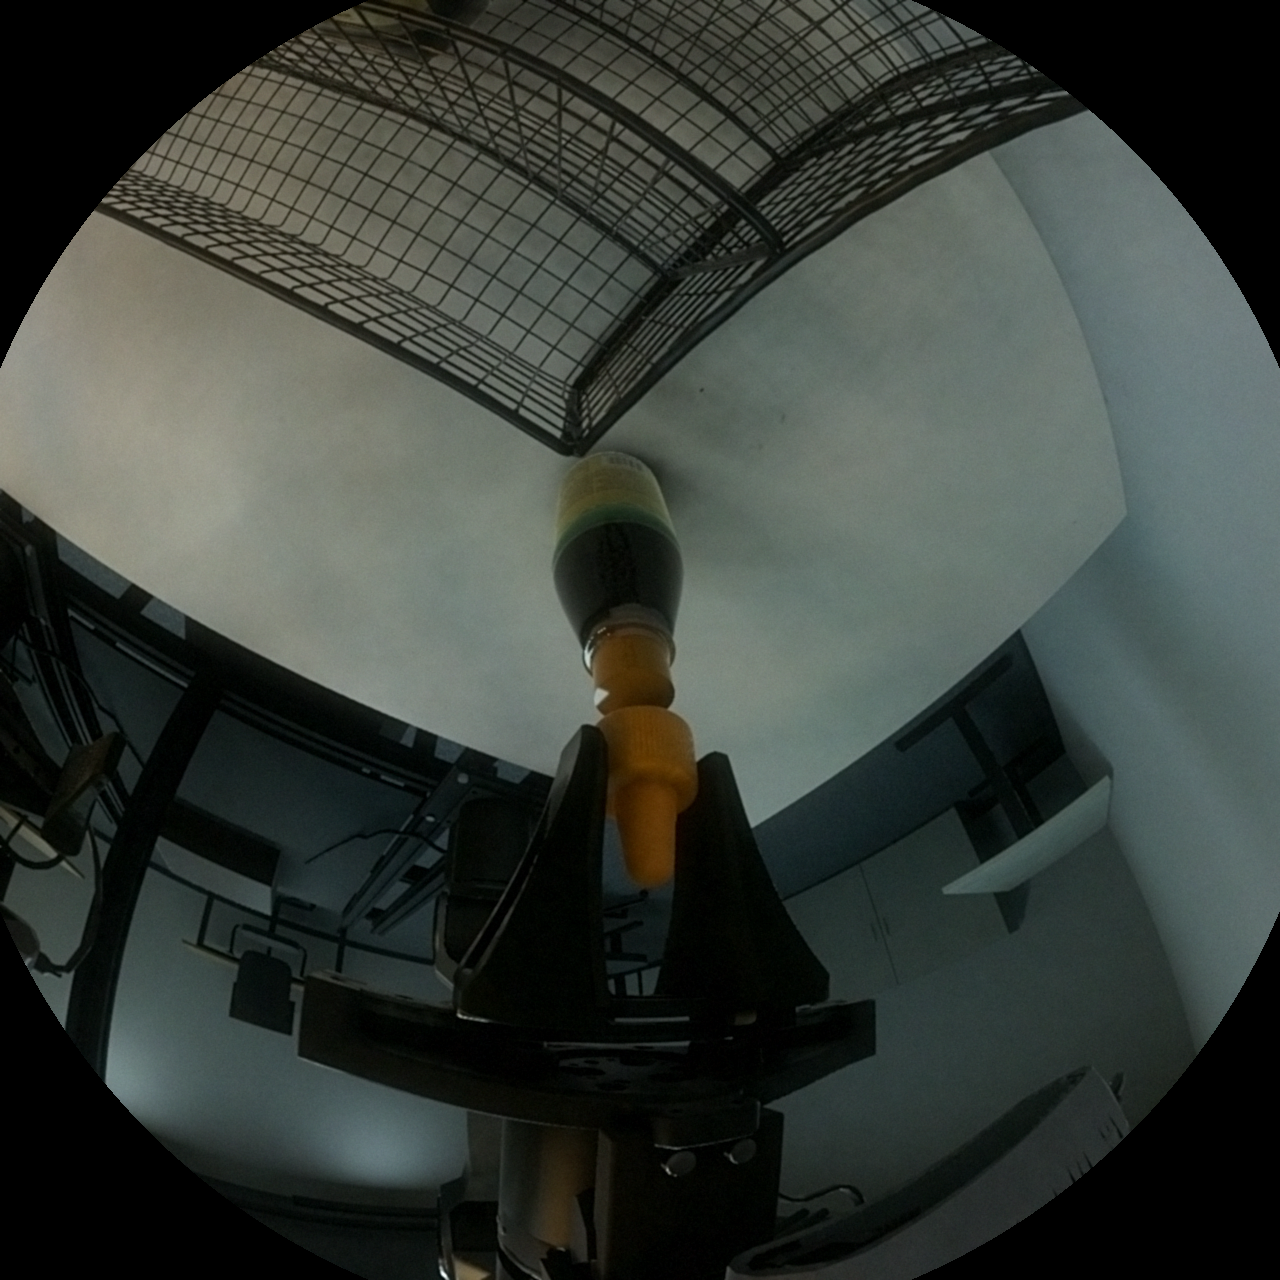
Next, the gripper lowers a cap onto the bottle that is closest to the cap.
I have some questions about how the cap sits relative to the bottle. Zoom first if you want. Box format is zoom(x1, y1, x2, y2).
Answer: zoom(470, 620, 780, 930)
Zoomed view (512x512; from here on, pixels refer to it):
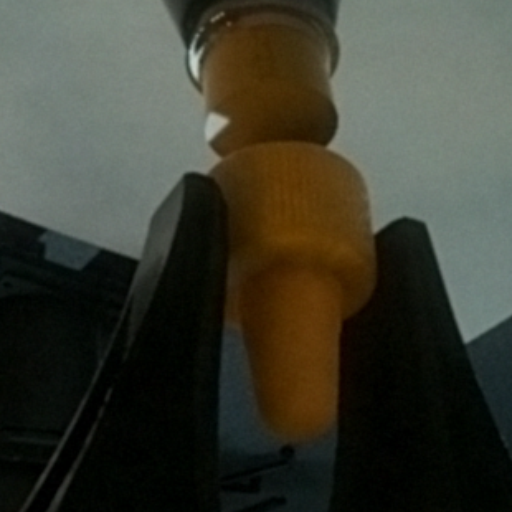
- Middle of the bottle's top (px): [272, 128]
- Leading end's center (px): [281, 200]
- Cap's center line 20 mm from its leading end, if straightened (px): [294, 296]

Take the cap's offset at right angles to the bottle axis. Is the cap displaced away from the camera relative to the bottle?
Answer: Yes
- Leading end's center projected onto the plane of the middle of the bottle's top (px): [273, 143]

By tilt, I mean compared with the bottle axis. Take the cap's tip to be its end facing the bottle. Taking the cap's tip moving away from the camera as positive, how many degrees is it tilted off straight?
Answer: 4°

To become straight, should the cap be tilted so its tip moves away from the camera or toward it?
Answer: It should be tilted so its tip moves toward the camera.
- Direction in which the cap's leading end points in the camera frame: [-0.06, -0.61, 0.79]
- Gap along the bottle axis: 14 mm

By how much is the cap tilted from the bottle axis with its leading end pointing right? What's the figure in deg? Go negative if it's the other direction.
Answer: 2

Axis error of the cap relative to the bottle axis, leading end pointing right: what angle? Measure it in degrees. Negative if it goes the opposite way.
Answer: 2
